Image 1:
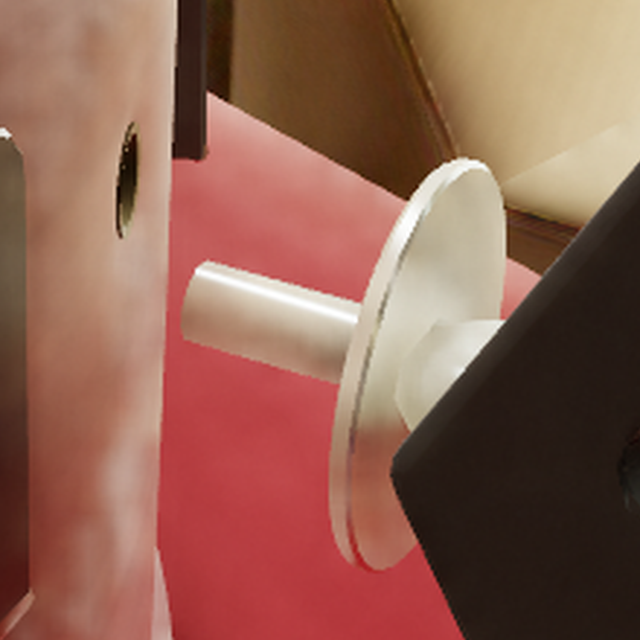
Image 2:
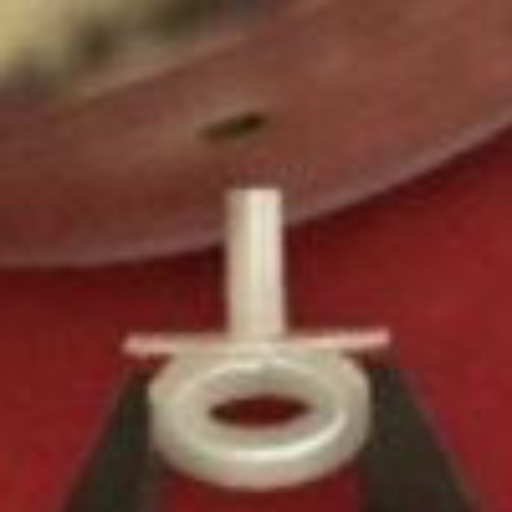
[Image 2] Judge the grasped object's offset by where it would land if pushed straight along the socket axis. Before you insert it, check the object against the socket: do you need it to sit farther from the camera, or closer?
Closer
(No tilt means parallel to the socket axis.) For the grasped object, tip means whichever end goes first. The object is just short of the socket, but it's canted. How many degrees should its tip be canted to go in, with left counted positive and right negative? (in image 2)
+16°
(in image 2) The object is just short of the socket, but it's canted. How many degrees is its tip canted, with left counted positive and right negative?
-16°
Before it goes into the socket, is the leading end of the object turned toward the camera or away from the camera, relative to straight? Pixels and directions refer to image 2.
toward
